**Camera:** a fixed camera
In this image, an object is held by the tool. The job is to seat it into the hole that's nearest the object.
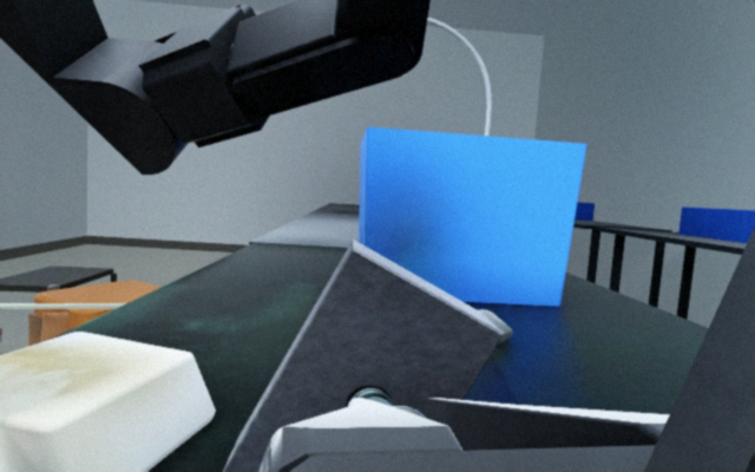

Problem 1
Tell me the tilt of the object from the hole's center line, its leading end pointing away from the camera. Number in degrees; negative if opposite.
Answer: 8.8
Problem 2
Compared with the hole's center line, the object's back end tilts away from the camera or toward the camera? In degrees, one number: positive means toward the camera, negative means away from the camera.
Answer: 8.8
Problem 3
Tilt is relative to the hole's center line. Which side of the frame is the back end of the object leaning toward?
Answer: Right
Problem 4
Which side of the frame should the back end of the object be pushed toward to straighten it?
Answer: Left
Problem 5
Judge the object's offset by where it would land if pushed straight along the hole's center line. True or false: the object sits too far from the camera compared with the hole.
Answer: False
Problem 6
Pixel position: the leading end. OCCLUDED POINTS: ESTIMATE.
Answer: (369, 412)
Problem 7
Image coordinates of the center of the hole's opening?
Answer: (369, 410)
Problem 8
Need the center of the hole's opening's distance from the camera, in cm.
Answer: 16.0 cm
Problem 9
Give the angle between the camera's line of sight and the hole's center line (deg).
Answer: 25.7°
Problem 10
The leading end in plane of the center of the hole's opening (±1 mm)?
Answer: no
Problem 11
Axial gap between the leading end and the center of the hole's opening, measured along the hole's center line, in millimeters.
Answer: 6.6 mm
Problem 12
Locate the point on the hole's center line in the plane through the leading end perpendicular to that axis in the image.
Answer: (369, 420)
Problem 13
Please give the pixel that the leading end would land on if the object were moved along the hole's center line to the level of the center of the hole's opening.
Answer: (369, 402)
